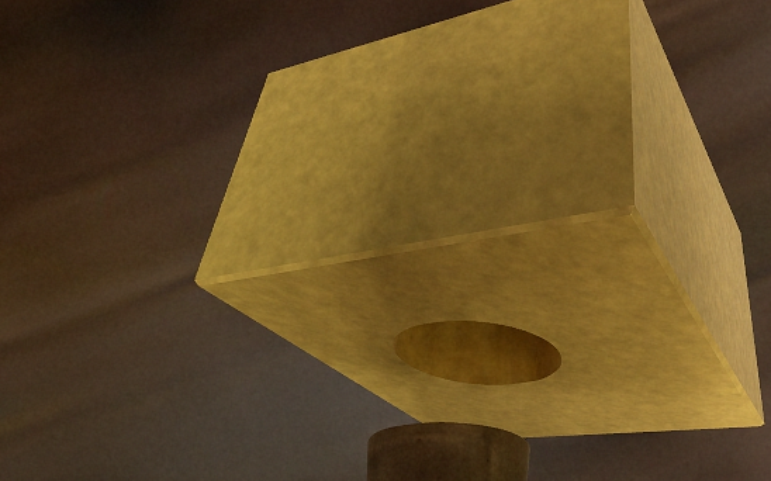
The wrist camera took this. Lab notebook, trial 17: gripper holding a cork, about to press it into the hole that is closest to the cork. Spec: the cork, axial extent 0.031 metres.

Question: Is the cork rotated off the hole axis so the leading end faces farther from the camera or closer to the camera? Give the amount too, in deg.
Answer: 0°

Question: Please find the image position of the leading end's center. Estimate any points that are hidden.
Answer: (449, 444)

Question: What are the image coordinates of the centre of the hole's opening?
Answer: (477, 355)

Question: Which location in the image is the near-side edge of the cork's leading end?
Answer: (451, 420)

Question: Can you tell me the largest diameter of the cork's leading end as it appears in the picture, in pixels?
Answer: 162 px

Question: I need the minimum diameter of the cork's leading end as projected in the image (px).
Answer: 42 px

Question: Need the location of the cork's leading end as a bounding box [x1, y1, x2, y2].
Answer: [368, 421, 529, 463]

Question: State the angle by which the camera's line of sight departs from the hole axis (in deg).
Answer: 69°

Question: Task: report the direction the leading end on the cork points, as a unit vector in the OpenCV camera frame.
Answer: [0.02, -0.81, 0.59]

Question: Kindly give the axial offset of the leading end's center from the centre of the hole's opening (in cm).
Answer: 1.24 cm

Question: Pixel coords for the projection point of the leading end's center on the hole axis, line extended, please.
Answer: (467, 447)

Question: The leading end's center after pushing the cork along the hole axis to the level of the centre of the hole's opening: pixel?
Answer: (460, 351)

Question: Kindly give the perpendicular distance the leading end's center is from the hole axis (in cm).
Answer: 0.25 cm
